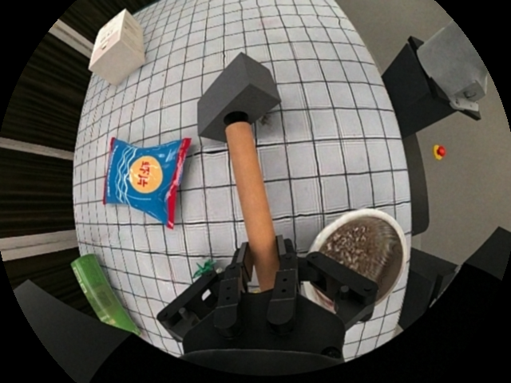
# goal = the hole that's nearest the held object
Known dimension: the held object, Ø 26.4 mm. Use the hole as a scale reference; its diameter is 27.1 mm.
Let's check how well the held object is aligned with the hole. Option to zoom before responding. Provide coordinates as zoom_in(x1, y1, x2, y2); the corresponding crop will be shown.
zoom_in(180, 80, 310, 210)
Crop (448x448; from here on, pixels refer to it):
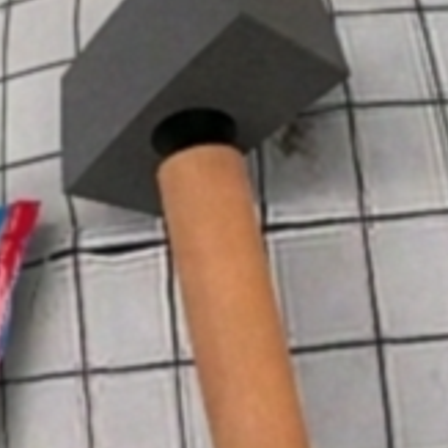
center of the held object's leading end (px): (200, 165)
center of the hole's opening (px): (194, 136)
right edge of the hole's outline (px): (238, 129)
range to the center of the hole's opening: 19.6 cm
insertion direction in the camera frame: [-0.18, -0.95, 0.25]
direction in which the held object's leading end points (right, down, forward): [-0.22, -0.97, 0.10]
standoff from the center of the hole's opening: 10 mm
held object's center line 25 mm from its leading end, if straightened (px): (211, 235)
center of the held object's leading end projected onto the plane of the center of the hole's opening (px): (195, 140)

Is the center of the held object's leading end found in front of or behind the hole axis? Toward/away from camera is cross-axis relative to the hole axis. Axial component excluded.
behind

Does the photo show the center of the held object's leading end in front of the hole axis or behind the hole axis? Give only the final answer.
behind

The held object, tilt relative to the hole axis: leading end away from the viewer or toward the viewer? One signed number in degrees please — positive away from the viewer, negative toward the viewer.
-9

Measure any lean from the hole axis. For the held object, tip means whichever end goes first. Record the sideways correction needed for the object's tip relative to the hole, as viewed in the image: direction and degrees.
Right, 2°
